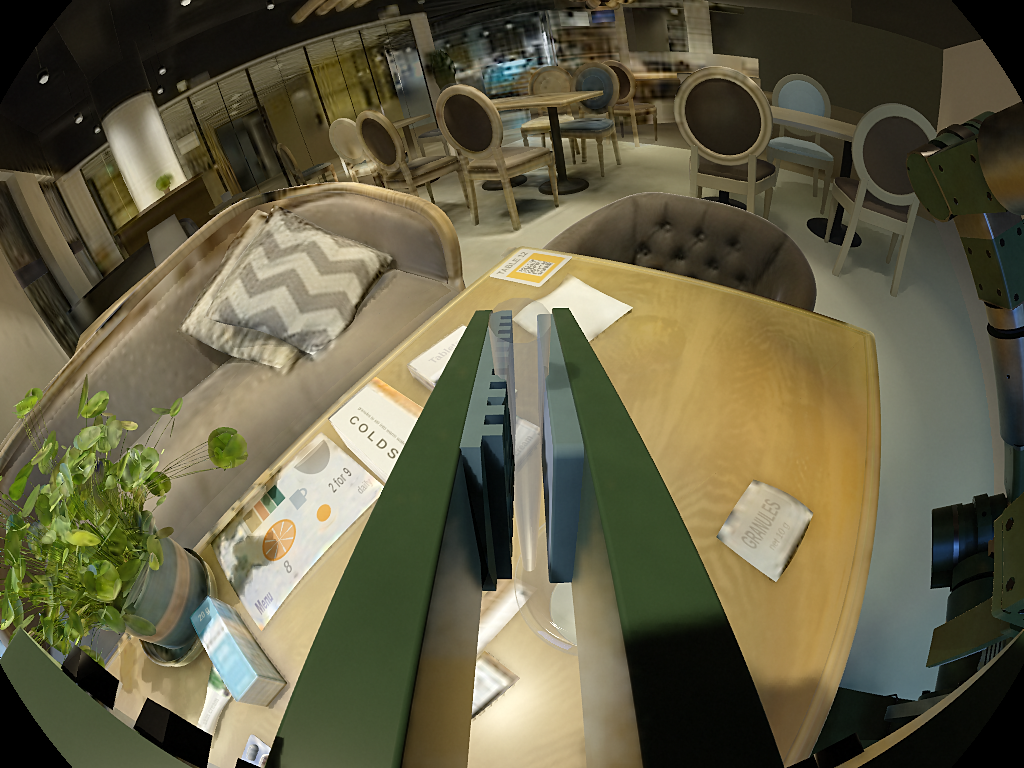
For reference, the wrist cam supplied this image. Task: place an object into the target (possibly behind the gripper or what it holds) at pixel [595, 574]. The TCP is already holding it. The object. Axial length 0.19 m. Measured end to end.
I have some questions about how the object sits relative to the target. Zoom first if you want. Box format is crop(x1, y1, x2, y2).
crop(280, 330, 710, 760)
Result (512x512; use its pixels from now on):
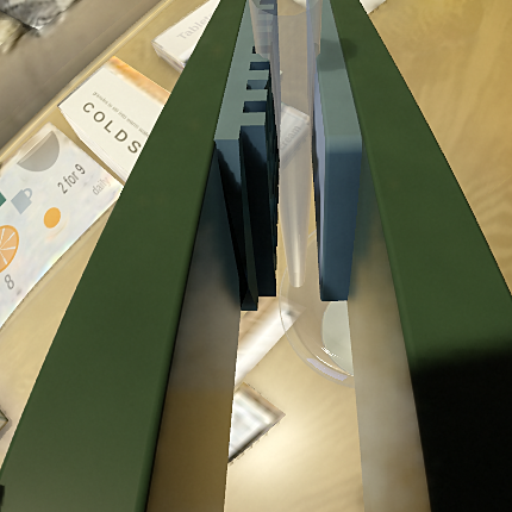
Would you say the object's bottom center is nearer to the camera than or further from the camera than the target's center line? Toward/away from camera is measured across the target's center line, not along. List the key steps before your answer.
Bottom at (296, 279), target at (375, 290)
Gap along the axis ≈ 7.0 mm
Pushed straight in, it lands at (299, 284)
Its miss has a component of 24.4 px further from the camera
Scale that way ≈ 1.98 px/mm
Offset = 24.4 / 1.98 = 12.3 mm
Answer: further
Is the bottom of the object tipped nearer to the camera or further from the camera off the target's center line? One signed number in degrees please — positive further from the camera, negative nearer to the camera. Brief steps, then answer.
Bottom at (296, 279)
50 mm back along its center line: (296, 260)
If it were straight, that would be at (277, 236)
The difference has a component of 25.8 px nearer to the camera
At about 2.46 px/mm, that's 25.8 / 2.46 = 10.5 mm
Its rear end leans asin(10.5 / 50) = 12° that way, so its bottom points further from the camera
Answer: 12
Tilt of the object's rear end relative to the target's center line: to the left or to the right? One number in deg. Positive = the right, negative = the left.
6
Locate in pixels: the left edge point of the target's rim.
(306, 307)
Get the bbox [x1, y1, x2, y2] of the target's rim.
[305, 228, 445, 358]
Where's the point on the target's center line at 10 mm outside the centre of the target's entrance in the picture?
(375, 284)
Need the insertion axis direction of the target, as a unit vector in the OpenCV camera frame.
[0.18, 0.69, 0.70]
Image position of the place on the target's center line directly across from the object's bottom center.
(375, 286)
